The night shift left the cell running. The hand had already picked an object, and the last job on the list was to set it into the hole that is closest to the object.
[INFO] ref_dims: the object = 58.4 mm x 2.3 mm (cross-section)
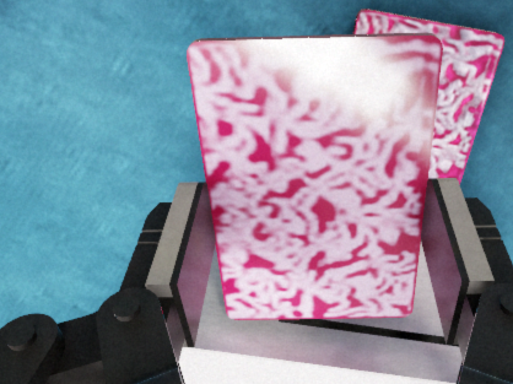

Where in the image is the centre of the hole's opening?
(381, 331)
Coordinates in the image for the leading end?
(319, 316)
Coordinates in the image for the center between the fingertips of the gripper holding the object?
(317, 211)
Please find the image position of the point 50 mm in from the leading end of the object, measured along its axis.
(316, 181)
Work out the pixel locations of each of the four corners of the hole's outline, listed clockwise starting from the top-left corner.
(295, 316), (464, 340), (468, 347), (294, 323)
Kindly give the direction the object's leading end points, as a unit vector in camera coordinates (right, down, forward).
[0.03, 0.84, 0.54]
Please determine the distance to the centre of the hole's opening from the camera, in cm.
18.4 cm
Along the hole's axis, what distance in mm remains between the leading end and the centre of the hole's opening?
8.4 mm
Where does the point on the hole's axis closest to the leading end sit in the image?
(387, 311)
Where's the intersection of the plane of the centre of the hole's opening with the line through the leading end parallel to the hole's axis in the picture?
(314, 337)
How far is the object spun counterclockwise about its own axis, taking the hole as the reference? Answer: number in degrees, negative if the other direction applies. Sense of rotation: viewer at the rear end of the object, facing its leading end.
1
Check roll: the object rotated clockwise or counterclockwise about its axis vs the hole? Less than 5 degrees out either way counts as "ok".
ok
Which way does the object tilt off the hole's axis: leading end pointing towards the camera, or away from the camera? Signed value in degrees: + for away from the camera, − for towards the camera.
11
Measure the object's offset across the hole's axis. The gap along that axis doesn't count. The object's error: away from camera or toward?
Toward the camera.
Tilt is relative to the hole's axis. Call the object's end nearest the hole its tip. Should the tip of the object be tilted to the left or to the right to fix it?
The tip should be tilted to the left.
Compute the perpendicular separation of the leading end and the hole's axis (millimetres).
24.4 mm
